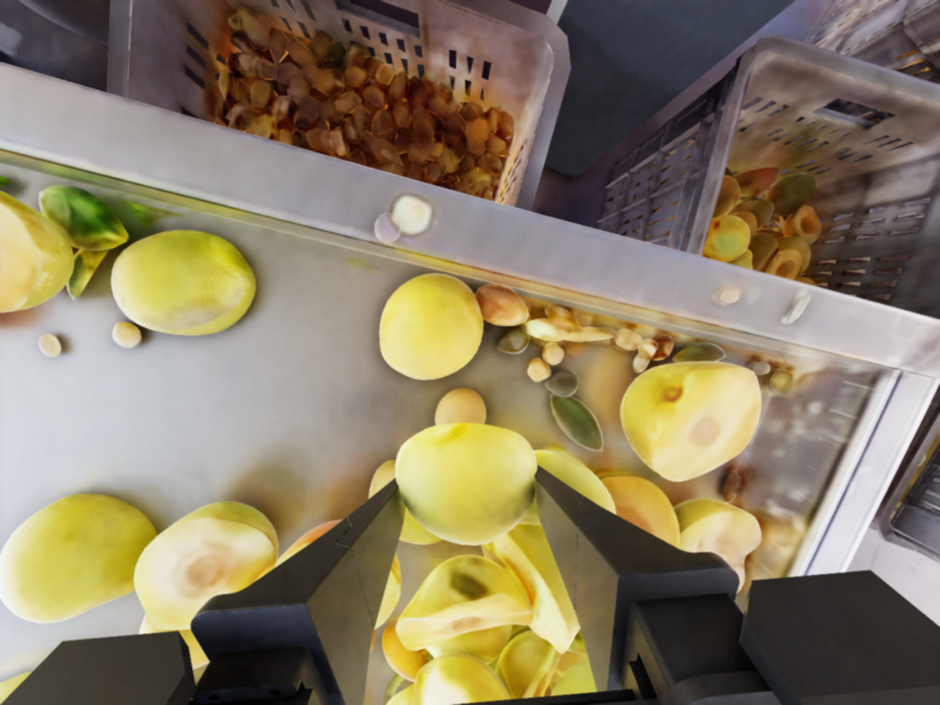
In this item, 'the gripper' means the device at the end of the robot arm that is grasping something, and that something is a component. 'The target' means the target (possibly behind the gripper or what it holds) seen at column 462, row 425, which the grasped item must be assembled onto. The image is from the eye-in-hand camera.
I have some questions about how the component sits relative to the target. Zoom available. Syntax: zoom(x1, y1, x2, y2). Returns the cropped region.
zoom(370, 370, 570, 570)
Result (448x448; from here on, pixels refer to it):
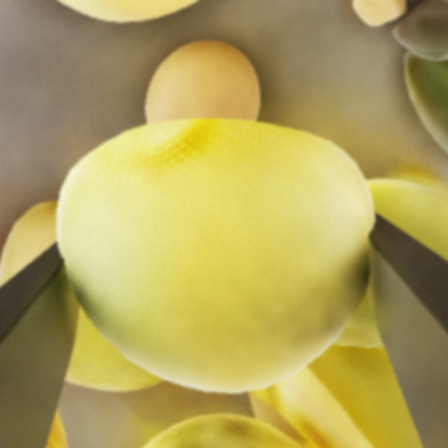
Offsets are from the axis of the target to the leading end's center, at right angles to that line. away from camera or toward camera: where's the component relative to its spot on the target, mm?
away from camera, 7 mm
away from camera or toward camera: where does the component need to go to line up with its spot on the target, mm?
toward camera, 7 mm
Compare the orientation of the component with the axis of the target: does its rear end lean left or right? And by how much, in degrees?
6° left
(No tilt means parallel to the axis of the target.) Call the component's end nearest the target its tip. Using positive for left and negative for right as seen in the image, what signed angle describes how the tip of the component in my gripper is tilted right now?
-6°
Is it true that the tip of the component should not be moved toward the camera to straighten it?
Yes
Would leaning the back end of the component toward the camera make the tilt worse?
No
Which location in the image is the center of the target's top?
(207, 123)
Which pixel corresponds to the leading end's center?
(214, 218)
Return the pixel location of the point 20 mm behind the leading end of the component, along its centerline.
(218, 307)
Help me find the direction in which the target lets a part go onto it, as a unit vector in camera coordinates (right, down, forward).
[-0.10, -0.18, 0.98]
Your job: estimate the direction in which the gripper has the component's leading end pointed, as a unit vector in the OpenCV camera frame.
[-0.05, -0.50, 0.86]
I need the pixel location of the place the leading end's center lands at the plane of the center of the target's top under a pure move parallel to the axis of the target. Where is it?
(202, 149)
